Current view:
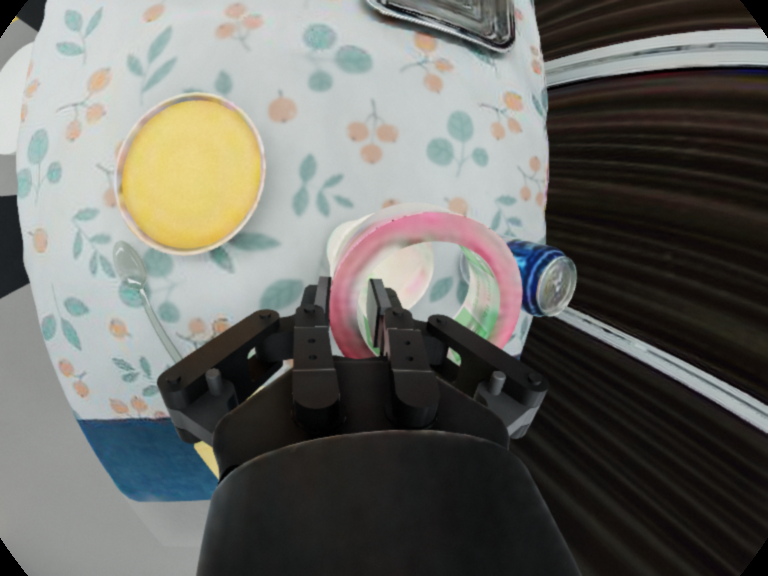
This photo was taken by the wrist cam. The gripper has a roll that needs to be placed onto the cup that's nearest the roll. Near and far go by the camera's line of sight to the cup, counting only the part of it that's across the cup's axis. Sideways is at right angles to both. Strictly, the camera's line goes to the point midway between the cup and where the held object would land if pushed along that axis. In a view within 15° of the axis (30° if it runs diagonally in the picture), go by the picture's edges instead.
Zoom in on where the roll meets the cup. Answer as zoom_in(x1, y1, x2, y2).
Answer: zoom_in(290, 160, 530, 400)
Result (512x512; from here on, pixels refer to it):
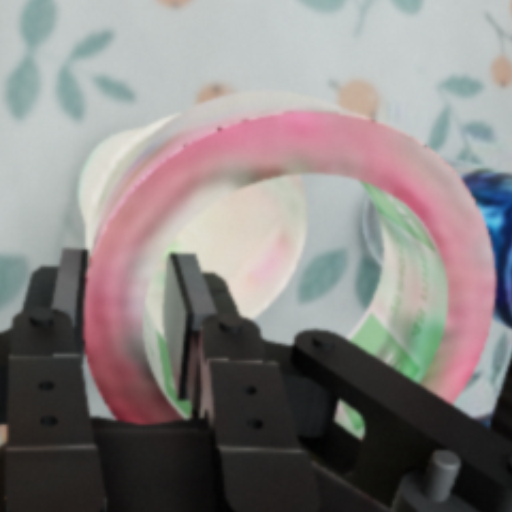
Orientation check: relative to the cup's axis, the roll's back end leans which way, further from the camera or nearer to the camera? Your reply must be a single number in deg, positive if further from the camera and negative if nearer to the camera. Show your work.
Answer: Leading end at (265, 265)
30 mm back along its center line: (289, 304)
If it were straight, that would be at (314, 296)
The difference has a component of 15.0 px nearer to the camera
At about 3.07 px/mm, that's 15.0 / 3.07 = 4.9 mm
Its back end leans asin(4.9 / 30) = 9° that way, so its leading end points further from the camera
=> -9
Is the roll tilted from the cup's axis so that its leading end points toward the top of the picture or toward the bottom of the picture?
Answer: up
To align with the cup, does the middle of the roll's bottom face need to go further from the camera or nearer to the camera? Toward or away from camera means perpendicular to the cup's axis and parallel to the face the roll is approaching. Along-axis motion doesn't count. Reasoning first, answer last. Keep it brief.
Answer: Leading end at (265, 265), cup at (204, 229)
Gap along the axis ≈ 22.6 mm
Pushed straight on, it lands at (235, 247)
Its miss has a component of 36.2 px further from the camera
Scale that way ≈ 2.72 px/mm
Offset = 36.2 / 2.72 = 13.3 mm
=> nearer
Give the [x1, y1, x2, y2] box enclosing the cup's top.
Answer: [85, 112, 309, 340]
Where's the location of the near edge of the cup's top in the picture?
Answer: (104, 168)
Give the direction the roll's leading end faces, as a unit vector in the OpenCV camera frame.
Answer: [-0.12, -0.35, 0.93]
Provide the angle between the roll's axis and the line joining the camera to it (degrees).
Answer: 24
